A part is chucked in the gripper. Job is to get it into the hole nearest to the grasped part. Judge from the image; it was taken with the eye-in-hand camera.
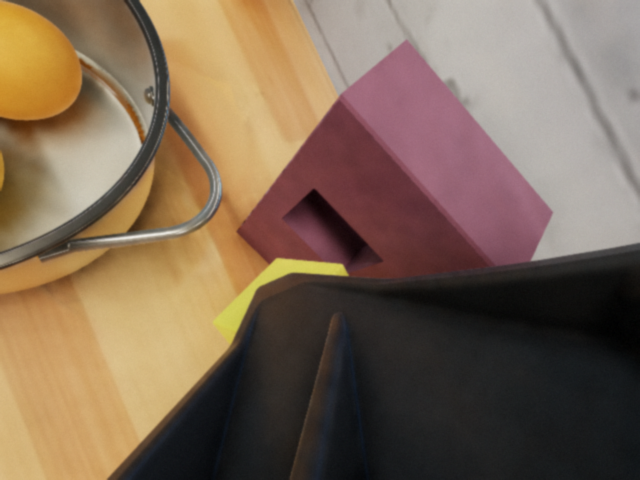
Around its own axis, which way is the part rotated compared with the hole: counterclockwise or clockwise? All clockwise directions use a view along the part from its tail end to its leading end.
Clockwise
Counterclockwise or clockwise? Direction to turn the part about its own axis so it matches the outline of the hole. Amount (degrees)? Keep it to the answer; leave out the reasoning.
Counterclockwise, 24°
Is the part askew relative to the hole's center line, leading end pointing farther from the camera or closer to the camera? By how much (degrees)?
Farther, 6°
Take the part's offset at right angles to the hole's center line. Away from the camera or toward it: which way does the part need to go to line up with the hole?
away
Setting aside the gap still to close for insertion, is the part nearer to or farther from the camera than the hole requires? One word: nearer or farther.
nearer
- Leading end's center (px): [327, 296]
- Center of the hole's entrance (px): [328, 237]
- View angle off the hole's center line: 62°
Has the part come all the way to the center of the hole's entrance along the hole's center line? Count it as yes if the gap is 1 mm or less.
No
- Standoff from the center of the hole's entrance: 20 mm
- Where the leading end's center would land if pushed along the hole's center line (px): [362, 252]
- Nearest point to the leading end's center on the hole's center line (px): [292, 277]
